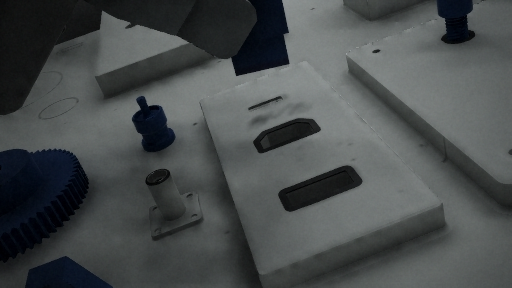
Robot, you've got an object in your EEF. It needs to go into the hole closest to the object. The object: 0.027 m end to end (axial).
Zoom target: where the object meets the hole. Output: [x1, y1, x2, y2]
[180, 0, 390, 210]
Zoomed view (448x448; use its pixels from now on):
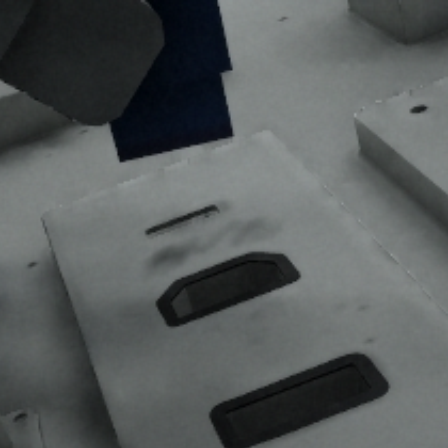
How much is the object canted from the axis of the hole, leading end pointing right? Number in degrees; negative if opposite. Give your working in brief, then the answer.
Leading end at (175, 140)
10 mm back along its center line: (161, 79)
If it were straight, that would be at (157, 80)
The difference has a component of 3.9 px right
At about 6.69 px/mm, that's 3.9 / 6.69 = 0.6 mm
Its tail end leans asin(0.6 / 10) = 3° that way, so its leading end points left
Final answer: -3
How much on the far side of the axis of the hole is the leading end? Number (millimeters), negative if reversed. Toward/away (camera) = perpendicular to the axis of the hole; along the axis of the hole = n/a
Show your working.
Leading end at (175, 140), hole at (224, 284)
Gap along the axis ≈ 26.1 mm
Pushed straight in, it lands at (219, 281)
Its miss has a component of 5.1 px farther from the camera
Scale that way ≈ 3.0 px/mm
Offset = 5.1 / 3.0 = 1.7 mm
Final answer: 1.7
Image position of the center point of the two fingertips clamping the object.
(120, 48)
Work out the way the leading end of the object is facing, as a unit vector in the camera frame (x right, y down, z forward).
[0.22, 0.84, 0.50]
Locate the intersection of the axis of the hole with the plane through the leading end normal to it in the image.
(180, 143)
